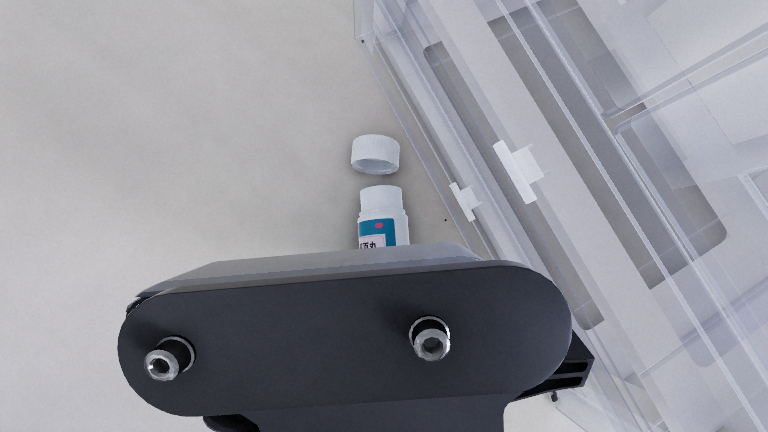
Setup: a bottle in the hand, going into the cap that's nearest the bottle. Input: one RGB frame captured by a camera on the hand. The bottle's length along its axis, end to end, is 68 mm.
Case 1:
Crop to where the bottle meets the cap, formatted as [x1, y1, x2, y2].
[320, 140, 450, 270]
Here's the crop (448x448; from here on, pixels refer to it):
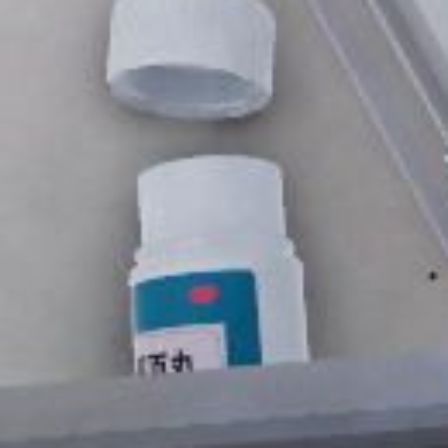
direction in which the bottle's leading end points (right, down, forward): [-0.07, -0.98, 0.17]
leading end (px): [209, 176]
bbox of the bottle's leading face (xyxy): [138, 155, 280, 194]
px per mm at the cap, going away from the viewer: 1.5
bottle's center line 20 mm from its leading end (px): [215, 267]
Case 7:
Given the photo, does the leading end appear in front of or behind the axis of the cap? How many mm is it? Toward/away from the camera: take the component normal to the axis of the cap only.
Hard to tell from this view: somewhere between 6.0 mm in front and 4.0 mm behind. A closer look or another angle would help.
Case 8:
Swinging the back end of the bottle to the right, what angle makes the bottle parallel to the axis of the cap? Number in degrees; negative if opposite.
-7
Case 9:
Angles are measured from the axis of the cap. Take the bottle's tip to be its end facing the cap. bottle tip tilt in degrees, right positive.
-7
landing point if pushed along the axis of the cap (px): [214, 97]
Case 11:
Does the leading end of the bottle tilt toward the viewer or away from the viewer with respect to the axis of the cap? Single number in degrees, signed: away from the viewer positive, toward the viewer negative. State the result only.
1
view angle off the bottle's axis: 75°
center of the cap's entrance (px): [188, 93]
